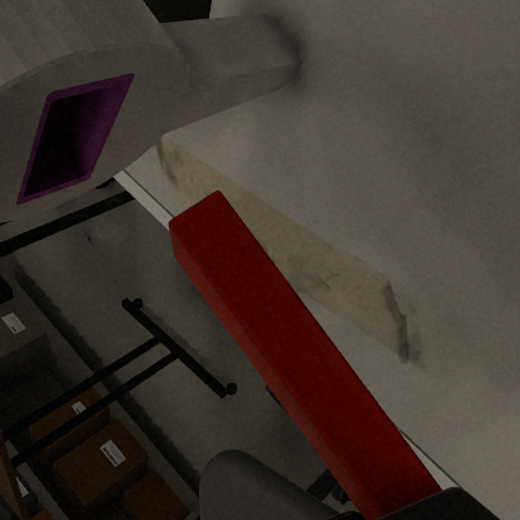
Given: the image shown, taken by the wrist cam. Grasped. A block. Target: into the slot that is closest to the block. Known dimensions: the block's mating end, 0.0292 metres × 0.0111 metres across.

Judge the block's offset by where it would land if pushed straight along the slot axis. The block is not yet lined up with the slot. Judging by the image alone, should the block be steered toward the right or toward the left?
Toward the left

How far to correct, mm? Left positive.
10.1 mm

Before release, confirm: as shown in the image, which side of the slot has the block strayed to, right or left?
Right
